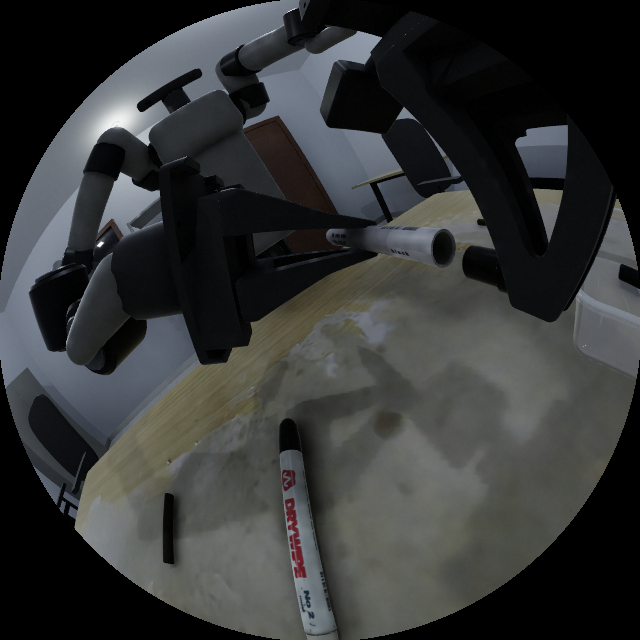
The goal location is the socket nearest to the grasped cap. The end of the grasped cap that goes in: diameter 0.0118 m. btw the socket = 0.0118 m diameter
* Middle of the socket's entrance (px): [444, 248]
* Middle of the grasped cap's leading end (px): [470, 261]
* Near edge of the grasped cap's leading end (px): [461, 260]
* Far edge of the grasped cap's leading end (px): [479, 263]
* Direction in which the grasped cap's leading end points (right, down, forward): [-0.30, -0.34, 0.89]
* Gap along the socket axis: 8.5 mm
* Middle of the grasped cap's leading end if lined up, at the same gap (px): [463, 252]
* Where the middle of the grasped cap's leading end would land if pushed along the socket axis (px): [452, 257]
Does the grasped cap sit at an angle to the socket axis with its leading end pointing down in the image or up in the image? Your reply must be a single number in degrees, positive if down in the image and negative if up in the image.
2
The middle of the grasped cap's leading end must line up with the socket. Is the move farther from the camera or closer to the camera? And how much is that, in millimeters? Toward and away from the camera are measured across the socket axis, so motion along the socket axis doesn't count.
5.8 mm closer
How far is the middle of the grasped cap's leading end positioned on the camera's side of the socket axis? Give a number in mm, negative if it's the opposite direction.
-5.8
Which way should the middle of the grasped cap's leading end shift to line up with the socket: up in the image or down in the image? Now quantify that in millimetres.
2.6 mm up
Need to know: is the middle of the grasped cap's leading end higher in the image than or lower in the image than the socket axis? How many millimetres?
2.6 mm lower
